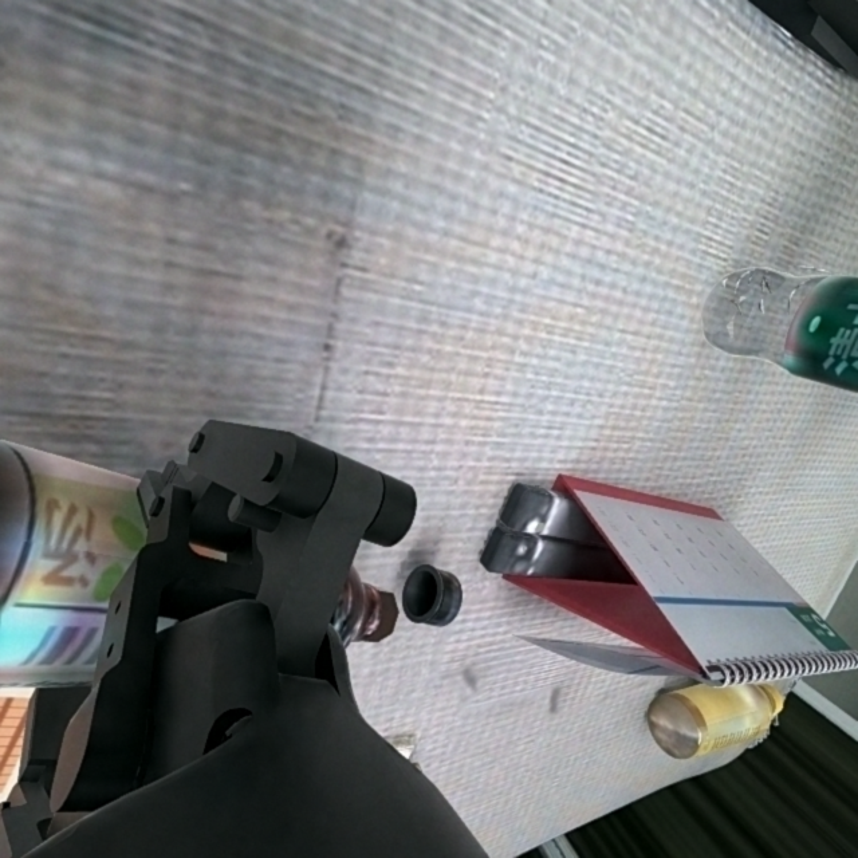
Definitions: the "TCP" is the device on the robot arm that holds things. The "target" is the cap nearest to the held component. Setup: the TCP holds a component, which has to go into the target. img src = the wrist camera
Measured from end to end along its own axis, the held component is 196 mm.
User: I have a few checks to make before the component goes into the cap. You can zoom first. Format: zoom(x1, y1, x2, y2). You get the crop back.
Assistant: zoom(320, 490, 500, 670)
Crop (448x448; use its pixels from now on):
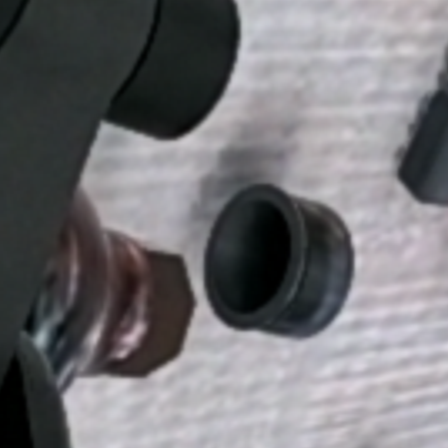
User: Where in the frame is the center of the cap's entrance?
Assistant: (251, 255)
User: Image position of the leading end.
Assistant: (146, 308)
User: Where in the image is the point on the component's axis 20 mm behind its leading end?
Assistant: (73, 298)
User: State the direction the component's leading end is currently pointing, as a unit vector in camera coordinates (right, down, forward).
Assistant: [0.60, 0.35, 0.72]
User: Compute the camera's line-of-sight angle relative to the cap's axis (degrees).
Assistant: 47.9 degrees
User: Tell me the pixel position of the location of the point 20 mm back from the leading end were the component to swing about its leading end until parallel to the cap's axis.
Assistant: (63, 290)
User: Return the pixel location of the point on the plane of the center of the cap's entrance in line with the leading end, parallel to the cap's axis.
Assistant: (264, 334)
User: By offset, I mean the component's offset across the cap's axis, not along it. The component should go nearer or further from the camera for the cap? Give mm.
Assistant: Further, 9.6 mm.
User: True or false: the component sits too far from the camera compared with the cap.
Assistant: False
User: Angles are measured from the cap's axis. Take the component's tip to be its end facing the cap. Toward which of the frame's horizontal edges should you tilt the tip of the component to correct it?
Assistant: Toward the bottom edge
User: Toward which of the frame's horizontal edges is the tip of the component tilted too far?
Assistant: Toward the top edge
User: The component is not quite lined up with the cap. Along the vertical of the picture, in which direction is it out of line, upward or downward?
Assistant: Downward
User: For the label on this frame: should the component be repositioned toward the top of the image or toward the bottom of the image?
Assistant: Top
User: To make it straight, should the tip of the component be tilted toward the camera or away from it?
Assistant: The tip should be tilted 9.3° toward the camera.
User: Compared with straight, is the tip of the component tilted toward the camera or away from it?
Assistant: The tip is tilted 9.3° away from the camera.
